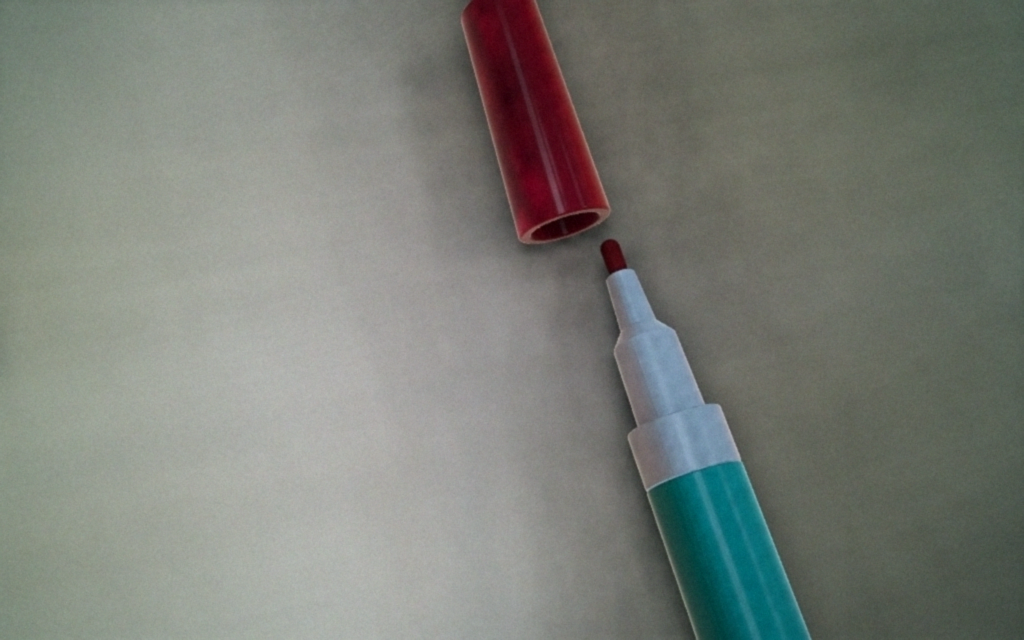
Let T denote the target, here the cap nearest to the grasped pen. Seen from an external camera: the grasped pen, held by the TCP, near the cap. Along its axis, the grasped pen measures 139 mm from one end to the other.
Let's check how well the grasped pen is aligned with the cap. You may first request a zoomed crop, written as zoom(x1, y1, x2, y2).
zoom(440, 100, 730, 390)
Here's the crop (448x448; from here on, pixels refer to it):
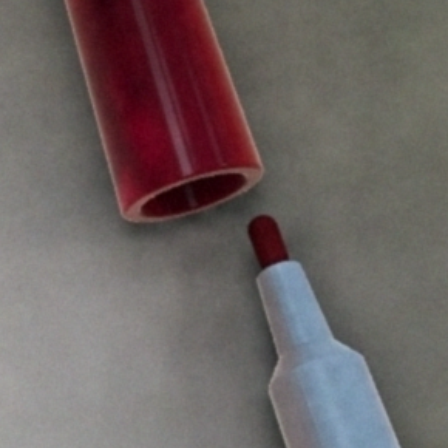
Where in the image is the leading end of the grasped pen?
(258, 217)
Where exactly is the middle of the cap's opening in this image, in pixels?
(193, 195)
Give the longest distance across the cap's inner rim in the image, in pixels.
110
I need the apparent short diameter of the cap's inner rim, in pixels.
27
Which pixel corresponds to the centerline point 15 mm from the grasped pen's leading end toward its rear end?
(301, 333)
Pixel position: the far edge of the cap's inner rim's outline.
(198, 207)
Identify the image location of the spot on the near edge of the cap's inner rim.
(187, 182)
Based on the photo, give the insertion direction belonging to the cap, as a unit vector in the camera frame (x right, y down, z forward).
[-0.28, -0.95, 0.16]
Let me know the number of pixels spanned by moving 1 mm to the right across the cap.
8.9
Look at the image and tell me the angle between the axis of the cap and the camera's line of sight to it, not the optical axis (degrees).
76
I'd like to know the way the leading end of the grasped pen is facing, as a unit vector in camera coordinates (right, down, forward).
[-0.28, -0.90, 0.34]
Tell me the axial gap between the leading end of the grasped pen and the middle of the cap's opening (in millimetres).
3.8
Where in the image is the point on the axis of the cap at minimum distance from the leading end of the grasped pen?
(203, 227)
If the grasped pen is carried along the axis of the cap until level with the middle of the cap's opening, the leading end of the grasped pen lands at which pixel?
(248, 187)
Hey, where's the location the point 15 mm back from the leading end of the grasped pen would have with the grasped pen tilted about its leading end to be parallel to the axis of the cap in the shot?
(297, 340)
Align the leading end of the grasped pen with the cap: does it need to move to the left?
Yes
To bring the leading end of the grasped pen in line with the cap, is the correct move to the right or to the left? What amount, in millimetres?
6.3 mm left
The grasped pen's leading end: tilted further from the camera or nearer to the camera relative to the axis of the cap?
Further
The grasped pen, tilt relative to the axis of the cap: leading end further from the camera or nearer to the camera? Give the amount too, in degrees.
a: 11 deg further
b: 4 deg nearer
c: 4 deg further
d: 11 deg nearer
a
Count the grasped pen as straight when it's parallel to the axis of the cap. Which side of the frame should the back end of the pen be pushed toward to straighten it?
Left
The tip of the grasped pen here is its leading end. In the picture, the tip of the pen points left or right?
left
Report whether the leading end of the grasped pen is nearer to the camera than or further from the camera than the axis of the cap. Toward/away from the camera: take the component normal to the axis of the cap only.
Further
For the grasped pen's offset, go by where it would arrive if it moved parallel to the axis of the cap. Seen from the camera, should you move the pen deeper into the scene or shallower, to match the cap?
Shallower
